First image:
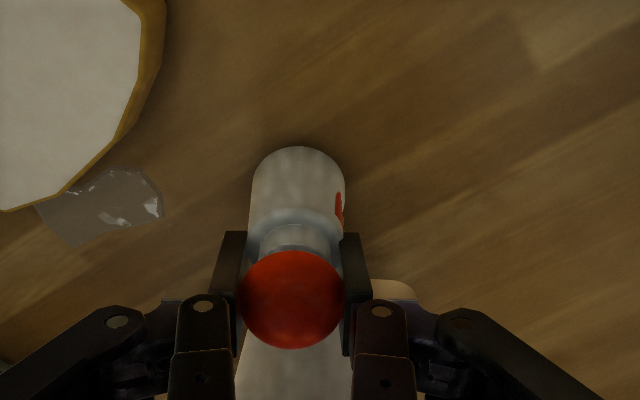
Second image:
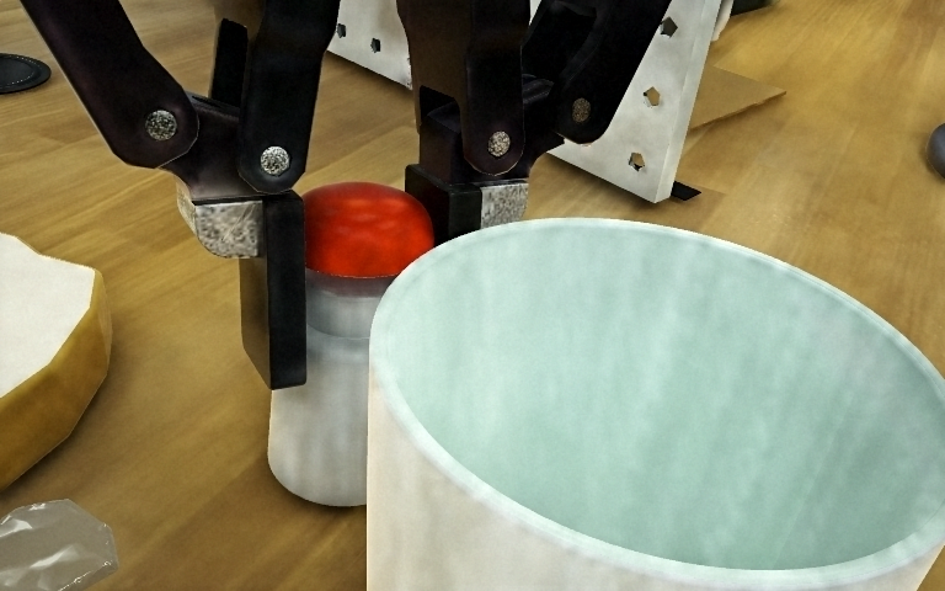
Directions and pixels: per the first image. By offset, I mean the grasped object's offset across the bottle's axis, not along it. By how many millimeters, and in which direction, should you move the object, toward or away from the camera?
2 mm toward the camera
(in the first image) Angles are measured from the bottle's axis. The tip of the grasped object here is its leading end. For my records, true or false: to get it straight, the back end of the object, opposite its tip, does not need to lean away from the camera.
False
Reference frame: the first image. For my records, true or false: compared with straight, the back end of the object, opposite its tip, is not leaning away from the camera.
True
